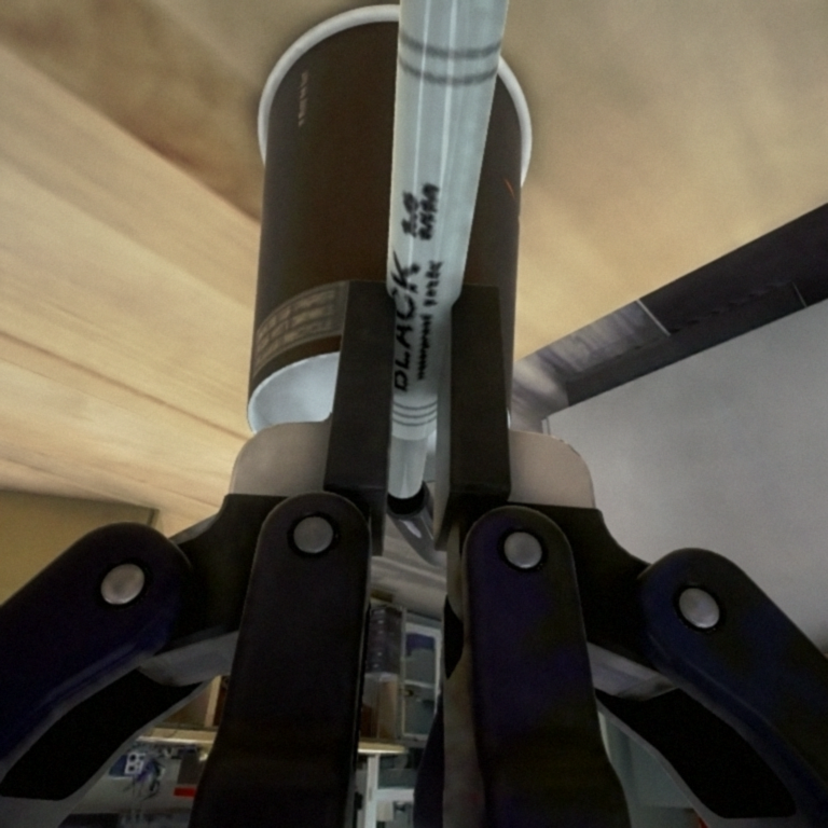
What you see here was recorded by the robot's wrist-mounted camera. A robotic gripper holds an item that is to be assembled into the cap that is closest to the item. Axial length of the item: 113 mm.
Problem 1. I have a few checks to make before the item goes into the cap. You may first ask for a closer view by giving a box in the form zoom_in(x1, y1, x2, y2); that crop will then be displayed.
zoom_in(300, 400, 490, 590)
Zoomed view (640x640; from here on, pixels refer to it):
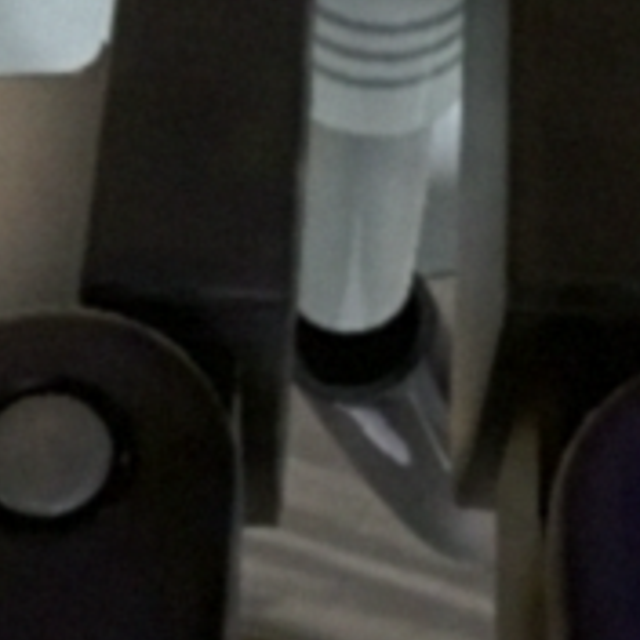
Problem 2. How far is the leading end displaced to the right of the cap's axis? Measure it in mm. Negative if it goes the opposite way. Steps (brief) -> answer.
Leading end at [347, 275], cap at [354, 323]
Gap along the axis ≈ 11.2 mm
Pushed straight in, it lands at [387, 340]
Its miss has a component of 33.5 px to the right
Scale that way ≈ 12.86 px/mm
Offset = 33.5 / 12.86 = 2.6 mm
Final answer: 2.6
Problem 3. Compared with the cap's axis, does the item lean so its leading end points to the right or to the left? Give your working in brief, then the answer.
Leading end at [347, 275]
20 mm back along its center line: [364, 114]
If it were straight, that would be at [260, 133]
The difference has a component of 99.4 px to the right
At about 15.56 px/mm, that's 99.4 / 15.56 = 6.4 mm
Its tail end leans asin(6.4 / 20) = 19° that way, so its leading end points to the left
Final answer: left
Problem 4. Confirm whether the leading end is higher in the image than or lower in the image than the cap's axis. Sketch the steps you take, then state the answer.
Leading end at [347, 275], cap at [354, 323]
Gap along the axis ≈ 11.2 mm
Pushed straight in, it lands at [387, 340]
Its miss has a component of 20.8 px toward the bottom of the picture
Scale that way ≈ 12.11 px/mm
Offset = 20.8 / 12.11 = 1.7 mm
Final answer: lower
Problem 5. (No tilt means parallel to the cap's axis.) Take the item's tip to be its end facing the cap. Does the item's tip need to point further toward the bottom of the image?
No
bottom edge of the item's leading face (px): [346, 331]
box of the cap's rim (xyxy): [290, 262, 420, 387]
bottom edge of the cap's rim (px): [353, 387]
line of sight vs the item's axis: 30 degrees
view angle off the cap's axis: 30 degrees
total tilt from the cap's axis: 19 degrees
